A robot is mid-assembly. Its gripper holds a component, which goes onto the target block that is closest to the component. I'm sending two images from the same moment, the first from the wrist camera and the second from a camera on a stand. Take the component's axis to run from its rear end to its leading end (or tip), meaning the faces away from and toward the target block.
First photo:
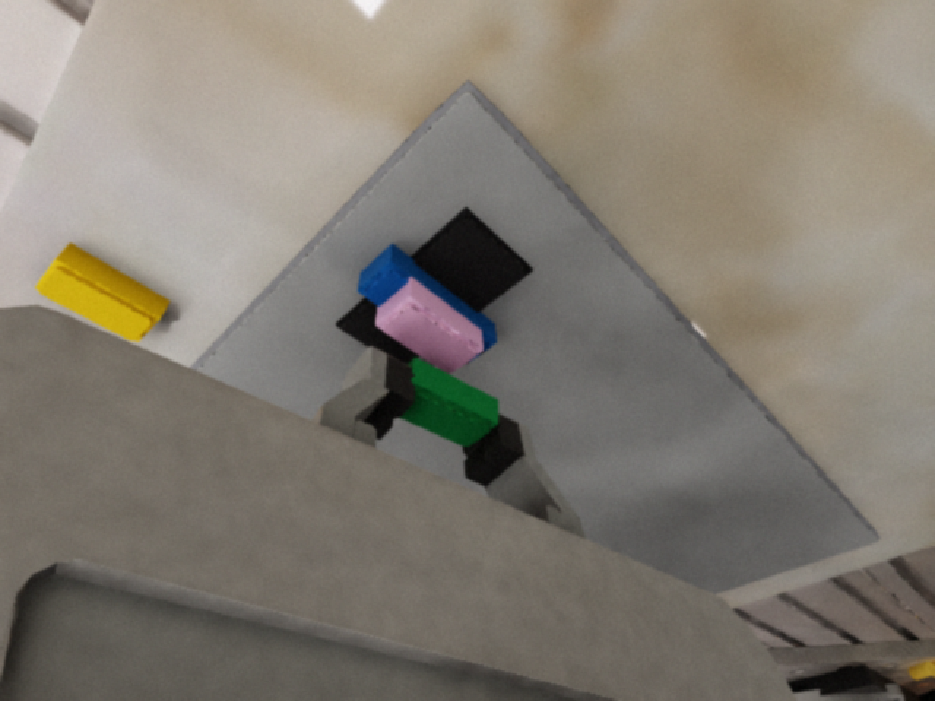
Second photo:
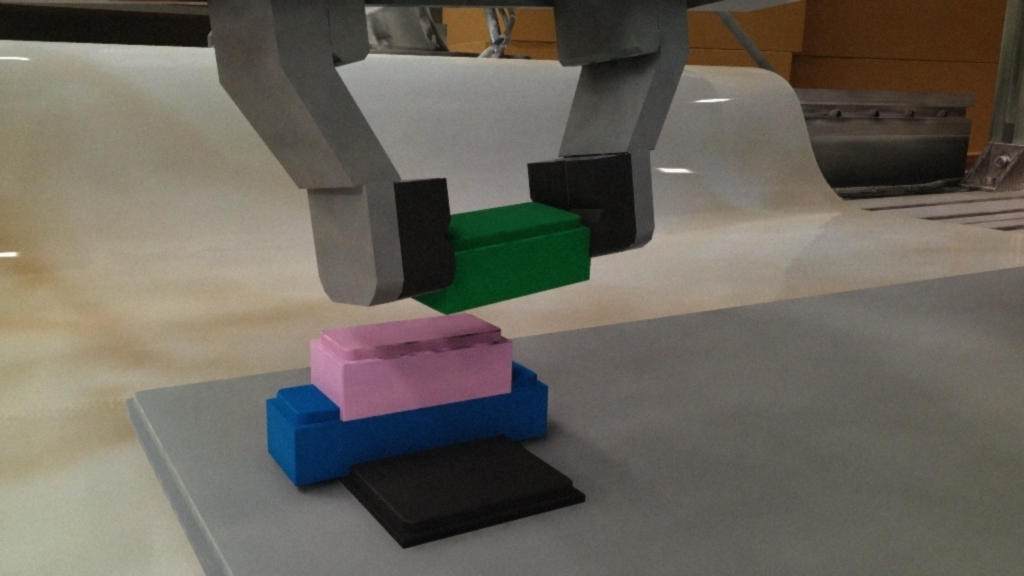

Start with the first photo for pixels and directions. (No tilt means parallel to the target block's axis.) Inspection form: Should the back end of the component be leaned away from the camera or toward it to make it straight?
The back end should be leaned 2° toward the camera.

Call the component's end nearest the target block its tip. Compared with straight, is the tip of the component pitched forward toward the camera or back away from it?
The tip is pitched forward toward the camera.

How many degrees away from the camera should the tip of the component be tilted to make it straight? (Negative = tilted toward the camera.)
2°

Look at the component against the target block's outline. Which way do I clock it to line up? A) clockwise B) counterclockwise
A

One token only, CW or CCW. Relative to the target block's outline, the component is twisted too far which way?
CCW

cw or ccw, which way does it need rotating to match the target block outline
cw

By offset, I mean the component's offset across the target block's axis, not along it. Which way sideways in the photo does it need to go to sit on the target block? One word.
left

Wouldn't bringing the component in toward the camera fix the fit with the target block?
Yes

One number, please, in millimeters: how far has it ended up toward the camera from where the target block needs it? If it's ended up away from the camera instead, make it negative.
-13.4 mm

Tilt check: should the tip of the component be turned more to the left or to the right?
left

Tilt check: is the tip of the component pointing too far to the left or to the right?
right

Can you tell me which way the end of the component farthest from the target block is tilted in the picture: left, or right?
Left
